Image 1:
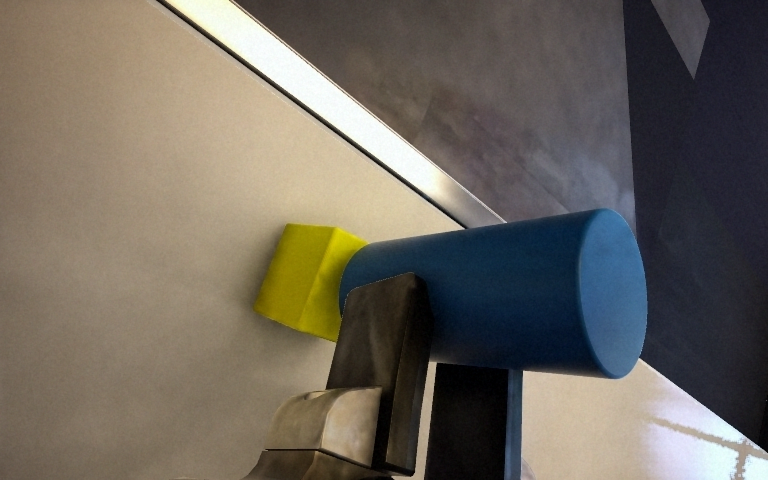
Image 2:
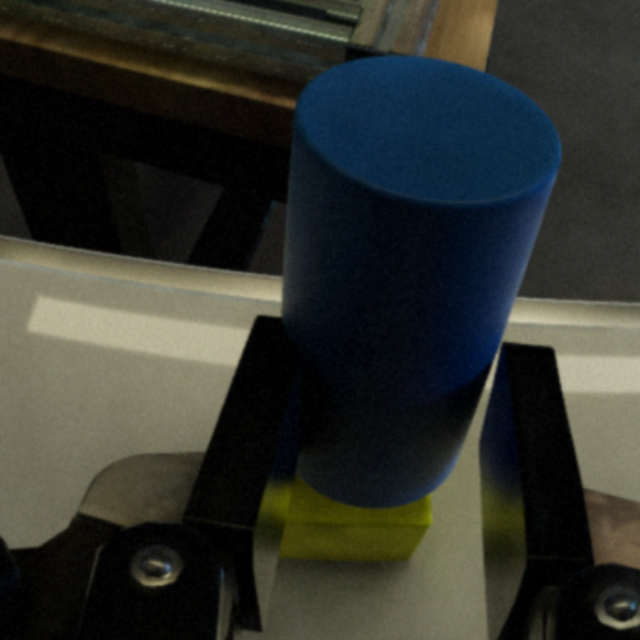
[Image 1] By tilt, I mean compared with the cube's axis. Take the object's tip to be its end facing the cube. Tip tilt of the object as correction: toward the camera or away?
As correction, the tip should be tilted 3° away from the camera.

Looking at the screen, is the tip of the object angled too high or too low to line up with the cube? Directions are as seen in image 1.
Too low

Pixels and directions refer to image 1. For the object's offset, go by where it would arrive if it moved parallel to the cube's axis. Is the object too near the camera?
No

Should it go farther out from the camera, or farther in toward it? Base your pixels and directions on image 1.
Farther in toward the camera, 3.5 mm.
